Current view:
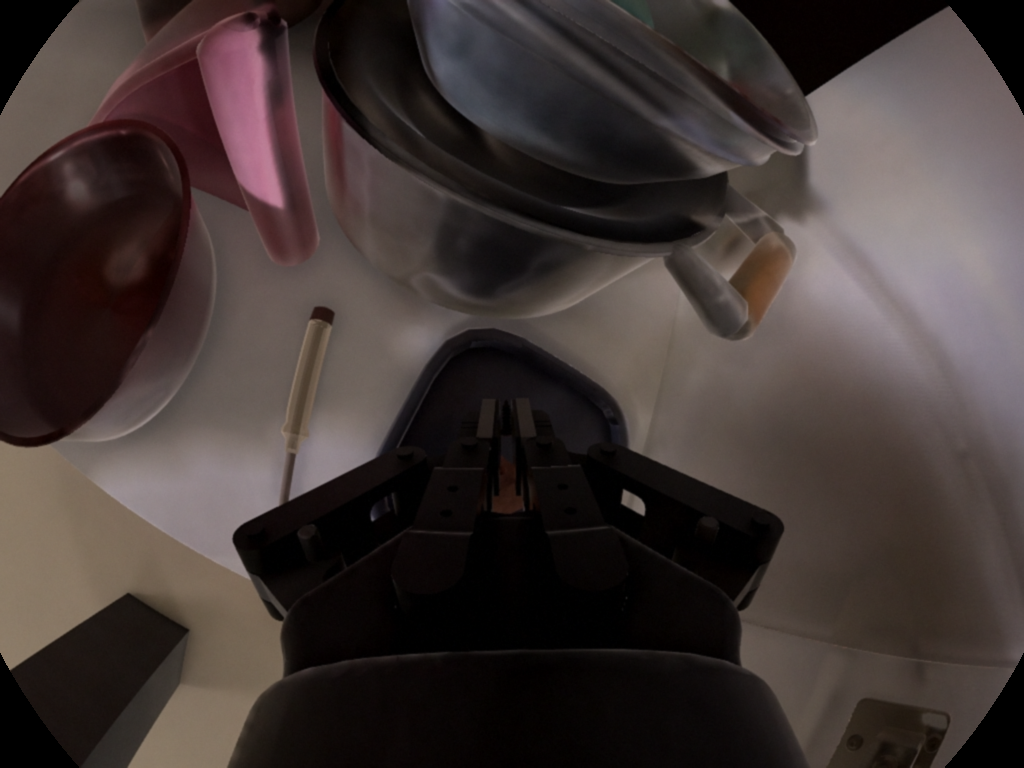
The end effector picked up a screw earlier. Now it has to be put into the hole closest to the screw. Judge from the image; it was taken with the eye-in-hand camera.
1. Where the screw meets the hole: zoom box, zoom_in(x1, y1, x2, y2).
zoom_in(450, 360, 580, 490)
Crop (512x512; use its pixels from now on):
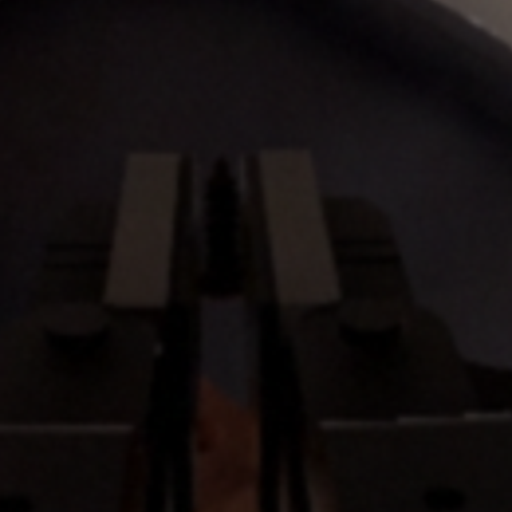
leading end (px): (223, 295)
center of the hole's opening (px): (193, 434)
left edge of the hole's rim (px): (161, 434)
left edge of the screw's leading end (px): (193, 295)
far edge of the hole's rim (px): (193, 415)
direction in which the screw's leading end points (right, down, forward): [0.01, 0.99, 0.15]
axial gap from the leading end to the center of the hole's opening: 16 mm
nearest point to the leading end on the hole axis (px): (192, 309)
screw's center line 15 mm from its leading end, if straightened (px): (223, 164)
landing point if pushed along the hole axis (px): (223, 419)
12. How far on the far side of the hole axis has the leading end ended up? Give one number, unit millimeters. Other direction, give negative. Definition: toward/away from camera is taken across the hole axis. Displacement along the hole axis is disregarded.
3
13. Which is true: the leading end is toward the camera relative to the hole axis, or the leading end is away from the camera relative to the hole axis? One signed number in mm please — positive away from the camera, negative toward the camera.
3
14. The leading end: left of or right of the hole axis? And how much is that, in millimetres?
right, 3 mm
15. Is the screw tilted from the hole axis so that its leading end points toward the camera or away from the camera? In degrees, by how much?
toward, 15°
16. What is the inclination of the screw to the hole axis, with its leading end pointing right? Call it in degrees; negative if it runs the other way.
1
